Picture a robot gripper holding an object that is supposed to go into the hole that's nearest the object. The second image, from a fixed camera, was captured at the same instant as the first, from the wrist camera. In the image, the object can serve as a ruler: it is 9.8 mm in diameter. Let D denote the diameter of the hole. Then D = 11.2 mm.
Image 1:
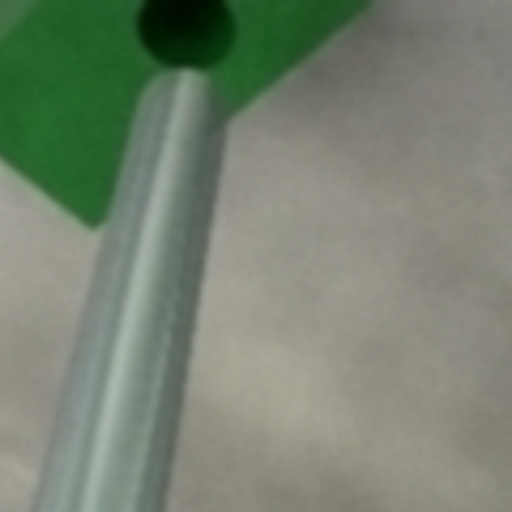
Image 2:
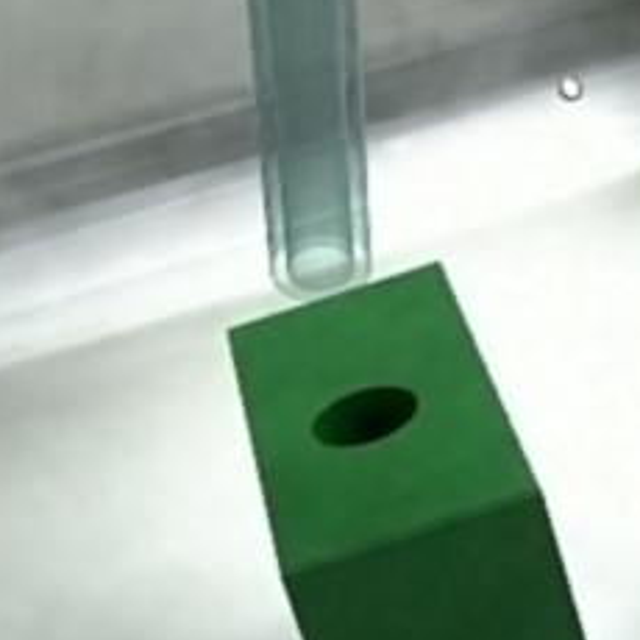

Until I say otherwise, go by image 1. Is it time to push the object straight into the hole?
No. Swing the object's rear end 21° away from the camera, pivoting on its leading end. Move the object 1.6 mm left and 3.3 mm away from the camera. Then push it straight in.
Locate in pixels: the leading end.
[182, 114]
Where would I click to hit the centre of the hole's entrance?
[186, 28]
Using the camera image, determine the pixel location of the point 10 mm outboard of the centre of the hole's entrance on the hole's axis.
[174, 84]
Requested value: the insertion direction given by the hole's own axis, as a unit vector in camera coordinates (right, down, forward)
[0.18, -0.79, 0.58]
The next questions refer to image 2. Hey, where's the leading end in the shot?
[320, 269]
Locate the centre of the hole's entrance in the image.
[364, 416]
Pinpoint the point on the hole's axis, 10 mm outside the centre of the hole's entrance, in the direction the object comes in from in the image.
[337, 332]
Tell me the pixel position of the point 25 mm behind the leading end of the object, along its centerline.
[307, 62]
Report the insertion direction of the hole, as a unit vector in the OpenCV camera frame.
[0.29, 0.87, 0.40]
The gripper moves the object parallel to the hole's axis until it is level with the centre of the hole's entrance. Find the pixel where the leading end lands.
[373, 431]
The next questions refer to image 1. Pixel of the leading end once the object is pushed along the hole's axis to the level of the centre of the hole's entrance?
[206, 7]
